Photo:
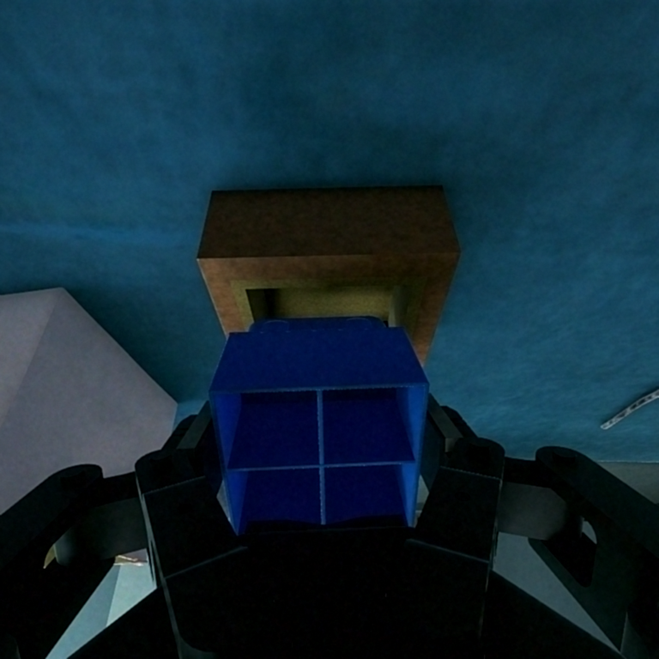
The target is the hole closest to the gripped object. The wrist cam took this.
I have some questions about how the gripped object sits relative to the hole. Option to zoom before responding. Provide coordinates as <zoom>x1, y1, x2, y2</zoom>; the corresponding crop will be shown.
<zoom>100, 240, 470, 610</zoom>
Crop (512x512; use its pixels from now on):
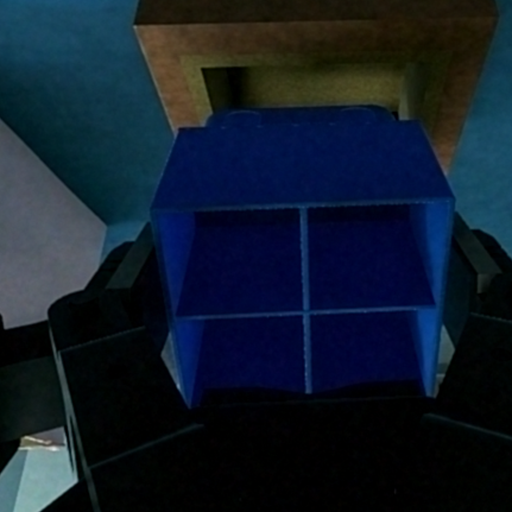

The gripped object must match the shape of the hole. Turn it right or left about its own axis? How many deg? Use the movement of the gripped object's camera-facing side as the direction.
1 degree left

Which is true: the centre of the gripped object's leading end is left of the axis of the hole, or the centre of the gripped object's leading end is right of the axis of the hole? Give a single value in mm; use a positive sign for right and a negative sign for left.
-5

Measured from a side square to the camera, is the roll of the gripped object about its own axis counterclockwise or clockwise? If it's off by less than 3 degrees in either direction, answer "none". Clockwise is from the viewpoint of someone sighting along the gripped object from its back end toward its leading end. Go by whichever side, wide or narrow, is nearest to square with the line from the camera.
none

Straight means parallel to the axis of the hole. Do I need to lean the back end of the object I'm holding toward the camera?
No.

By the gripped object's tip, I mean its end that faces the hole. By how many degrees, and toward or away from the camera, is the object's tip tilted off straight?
28 degrees, away from the camera.

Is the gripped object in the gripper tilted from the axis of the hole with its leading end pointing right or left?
Left

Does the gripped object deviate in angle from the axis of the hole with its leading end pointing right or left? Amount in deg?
2 degrees left

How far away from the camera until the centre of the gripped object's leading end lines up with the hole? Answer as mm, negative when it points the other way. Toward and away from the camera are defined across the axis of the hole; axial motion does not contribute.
1

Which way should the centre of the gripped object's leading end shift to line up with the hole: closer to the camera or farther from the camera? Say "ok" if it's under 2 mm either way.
ok

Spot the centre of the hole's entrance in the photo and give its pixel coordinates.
(317, 130)

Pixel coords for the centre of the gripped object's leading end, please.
(301, 190)

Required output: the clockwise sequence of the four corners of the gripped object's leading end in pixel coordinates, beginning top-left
(199, 109), (398, 103), (389, 259), (217, 266)

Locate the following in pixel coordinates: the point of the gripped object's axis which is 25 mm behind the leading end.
(304, 239)

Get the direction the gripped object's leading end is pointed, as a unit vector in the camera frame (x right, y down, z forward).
[-0.05, -0.44, 0.90]

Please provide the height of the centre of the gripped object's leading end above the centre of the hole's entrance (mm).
23

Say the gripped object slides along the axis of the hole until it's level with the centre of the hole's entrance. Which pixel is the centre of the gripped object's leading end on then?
(301, 129)
